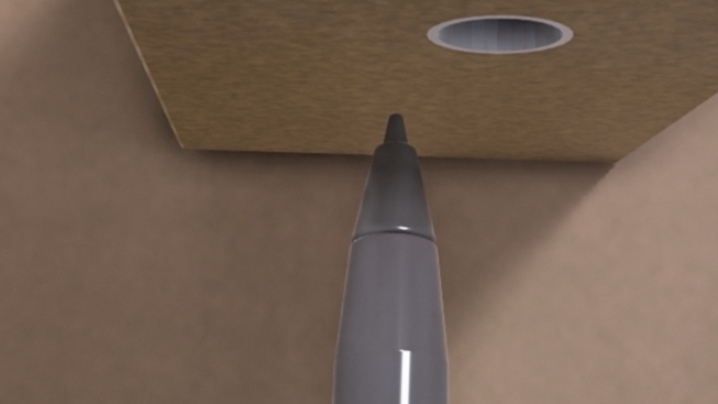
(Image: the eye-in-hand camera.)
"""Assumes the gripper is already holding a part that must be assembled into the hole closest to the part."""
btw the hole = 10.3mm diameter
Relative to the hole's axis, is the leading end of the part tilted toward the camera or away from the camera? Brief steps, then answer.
If it were straight, the part would be seen about 78° from end-on
It's seen about 66° from end-on
Its back end leans 78 - 66 = 12° toward the camera, so its leading end points away from the camera
Final answer: Away

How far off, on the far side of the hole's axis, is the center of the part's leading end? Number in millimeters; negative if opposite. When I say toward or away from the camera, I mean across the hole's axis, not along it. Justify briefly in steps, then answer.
Leading end at (396, 113), hole at (499, 35)
Gap along the axis ≈ 5.6 mm
Pushed straight in, it lands at (397, 49)
Its miss has a component of 15.3 px away from the camera
Scale that way ≈ 3.03 px/mm
Offset = 15.3 / 3.03 = 5.0 mm
Final answer: +5.0
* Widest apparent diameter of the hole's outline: 126 px
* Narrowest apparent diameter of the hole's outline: 33 px
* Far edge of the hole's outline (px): (497, 51)
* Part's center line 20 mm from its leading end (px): (391, 340)
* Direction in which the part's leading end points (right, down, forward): [0.02, -0.94, 0.34]
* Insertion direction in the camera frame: [0.02, -0.99, 0.13]
